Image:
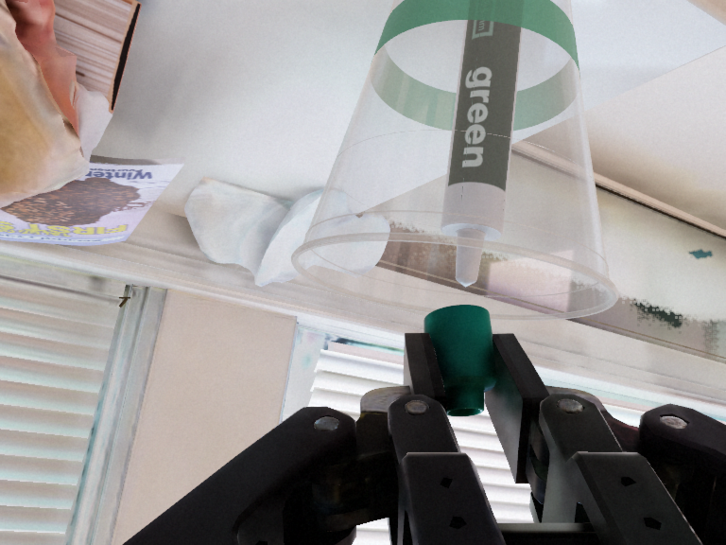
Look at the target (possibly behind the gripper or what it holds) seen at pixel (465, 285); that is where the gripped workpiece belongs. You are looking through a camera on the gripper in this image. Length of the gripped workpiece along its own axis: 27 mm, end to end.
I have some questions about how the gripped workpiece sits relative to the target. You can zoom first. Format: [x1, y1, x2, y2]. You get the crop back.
[370, 260, 530, 420]
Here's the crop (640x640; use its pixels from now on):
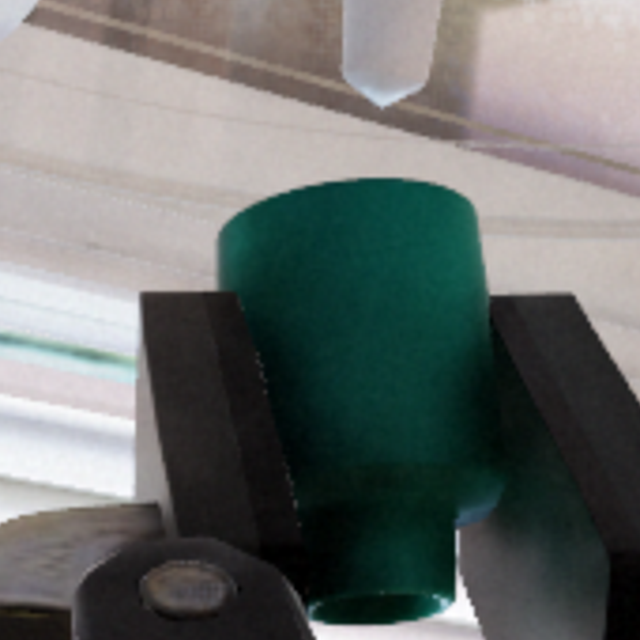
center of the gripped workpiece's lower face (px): (344, 222)
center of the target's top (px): (381, 99)
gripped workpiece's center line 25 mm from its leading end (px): (373, 575)
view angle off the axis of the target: 77.1°
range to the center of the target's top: 17.5 cm
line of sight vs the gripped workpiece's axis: 67.3°
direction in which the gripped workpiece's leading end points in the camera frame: [-0.01, -0.89, 0.45]
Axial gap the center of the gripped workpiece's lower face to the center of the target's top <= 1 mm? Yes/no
no
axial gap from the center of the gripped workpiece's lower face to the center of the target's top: 9.0 mm
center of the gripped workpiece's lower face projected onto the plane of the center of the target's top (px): (358, 97)
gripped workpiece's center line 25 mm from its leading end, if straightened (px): (303, 584)
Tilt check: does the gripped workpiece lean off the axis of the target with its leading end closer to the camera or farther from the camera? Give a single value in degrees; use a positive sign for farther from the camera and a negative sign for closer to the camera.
13.1
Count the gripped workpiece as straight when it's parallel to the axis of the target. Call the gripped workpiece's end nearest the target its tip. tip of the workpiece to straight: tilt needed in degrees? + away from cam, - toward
-13.1°
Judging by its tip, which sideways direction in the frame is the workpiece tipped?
Left
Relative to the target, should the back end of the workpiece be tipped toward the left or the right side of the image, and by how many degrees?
Toward the left side, 10.3 degrees
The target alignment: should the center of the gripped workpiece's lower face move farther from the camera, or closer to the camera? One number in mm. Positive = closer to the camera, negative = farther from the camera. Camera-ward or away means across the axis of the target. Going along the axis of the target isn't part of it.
0.2
